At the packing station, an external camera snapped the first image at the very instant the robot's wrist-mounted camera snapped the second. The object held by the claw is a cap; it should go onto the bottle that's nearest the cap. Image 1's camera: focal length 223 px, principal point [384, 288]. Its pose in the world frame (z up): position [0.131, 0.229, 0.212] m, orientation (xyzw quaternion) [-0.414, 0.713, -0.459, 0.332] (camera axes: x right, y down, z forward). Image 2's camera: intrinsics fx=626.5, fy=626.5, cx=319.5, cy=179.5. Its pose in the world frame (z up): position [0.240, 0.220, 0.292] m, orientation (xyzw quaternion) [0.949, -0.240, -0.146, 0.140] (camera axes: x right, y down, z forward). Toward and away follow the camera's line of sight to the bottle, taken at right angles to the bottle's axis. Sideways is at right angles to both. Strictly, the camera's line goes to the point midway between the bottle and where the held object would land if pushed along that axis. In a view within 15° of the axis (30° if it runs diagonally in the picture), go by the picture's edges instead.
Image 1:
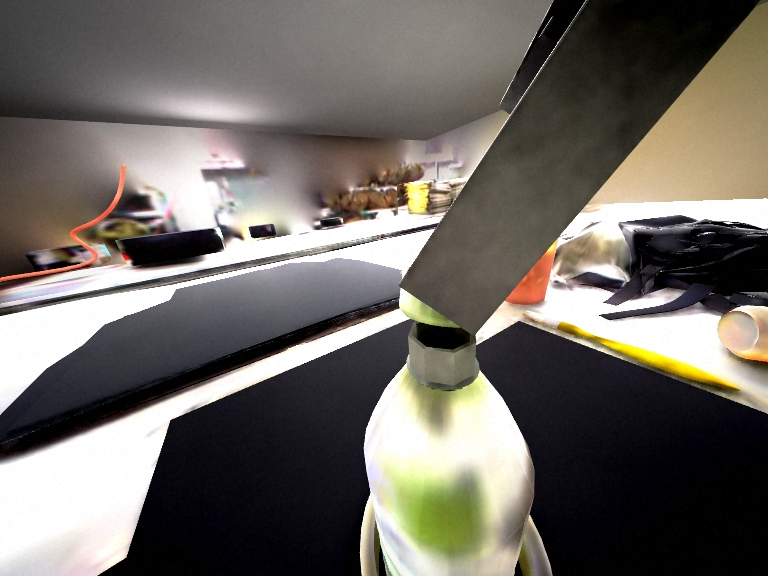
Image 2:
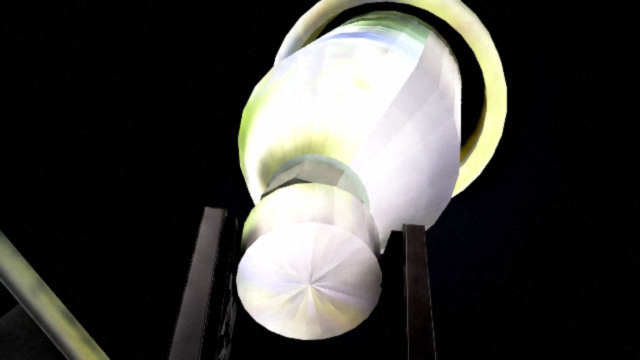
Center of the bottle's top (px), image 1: [442, 331]
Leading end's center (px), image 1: [439, 314]
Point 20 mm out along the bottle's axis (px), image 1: [442, 277]
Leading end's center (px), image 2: [310, 237]
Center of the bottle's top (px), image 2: [303, 227]
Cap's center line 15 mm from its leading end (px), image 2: [309, 279]
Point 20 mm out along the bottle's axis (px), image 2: [278, 269]
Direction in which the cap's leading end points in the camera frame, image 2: [0.00, -0.47, 0.88]
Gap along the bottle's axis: 5.2 mm
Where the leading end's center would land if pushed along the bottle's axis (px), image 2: [315, 227]
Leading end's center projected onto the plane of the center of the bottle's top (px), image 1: [439, 327]
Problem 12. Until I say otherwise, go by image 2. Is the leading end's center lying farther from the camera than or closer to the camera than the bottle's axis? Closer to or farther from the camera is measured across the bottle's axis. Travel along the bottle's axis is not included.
Closer
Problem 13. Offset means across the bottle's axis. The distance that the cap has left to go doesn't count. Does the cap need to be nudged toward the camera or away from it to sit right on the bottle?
Away from it
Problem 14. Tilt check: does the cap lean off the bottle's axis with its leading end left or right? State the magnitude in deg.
Left, 14°
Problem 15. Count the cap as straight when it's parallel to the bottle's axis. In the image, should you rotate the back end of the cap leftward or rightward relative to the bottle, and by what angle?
Leftward, 14°
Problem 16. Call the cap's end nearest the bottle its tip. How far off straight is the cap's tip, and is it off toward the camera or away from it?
2°, toward the camera
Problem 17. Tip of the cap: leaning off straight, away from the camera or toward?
Toward
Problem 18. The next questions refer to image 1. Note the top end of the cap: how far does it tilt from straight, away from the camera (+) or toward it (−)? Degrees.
13°
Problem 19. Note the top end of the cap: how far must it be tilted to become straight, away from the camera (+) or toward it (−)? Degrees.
-13°
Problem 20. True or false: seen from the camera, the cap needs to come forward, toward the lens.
True
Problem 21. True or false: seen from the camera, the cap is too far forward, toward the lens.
False
